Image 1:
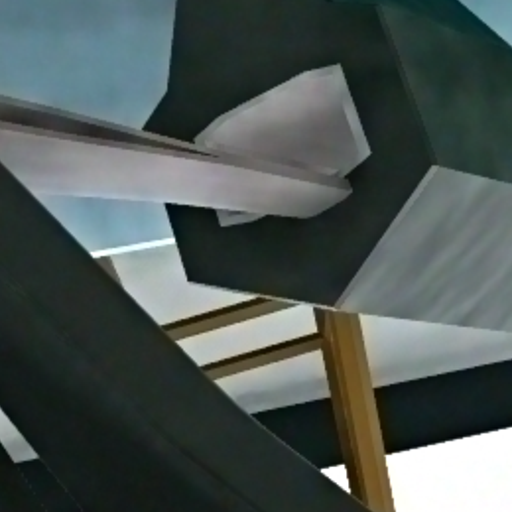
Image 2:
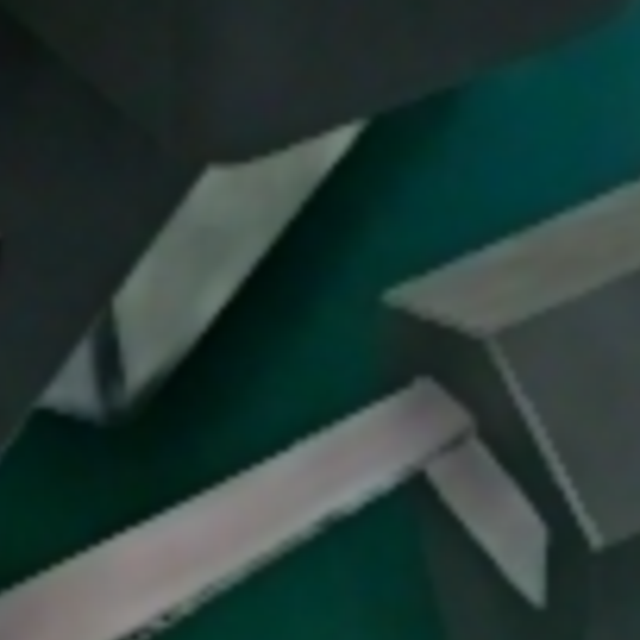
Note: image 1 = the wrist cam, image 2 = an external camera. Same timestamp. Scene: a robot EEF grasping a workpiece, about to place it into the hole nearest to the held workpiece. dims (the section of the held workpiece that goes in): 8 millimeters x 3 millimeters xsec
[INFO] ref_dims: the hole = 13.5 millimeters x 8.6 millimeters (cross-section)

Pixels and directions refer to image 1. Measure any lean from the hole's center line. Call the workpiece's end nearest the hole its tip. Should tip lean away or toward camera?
away

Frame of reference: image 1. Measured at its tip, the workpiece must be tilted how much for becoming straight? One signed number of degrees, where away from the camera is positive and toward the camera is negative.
+5.2°

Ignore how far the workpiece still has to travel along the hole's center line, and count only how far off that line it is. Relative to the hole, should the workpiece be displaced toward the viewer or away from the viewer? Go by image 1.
Away from the viewer

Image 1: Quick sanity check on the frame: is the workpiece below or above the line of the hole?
Below

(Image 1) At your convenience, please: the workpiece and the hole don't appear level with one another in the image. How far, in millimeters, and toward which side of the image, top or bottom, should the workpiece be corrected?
Toward the top, 3 mm

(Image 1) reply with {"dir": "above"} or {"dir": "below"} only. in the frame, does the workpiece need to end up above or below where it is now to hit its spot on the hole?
{"dir": "above"}
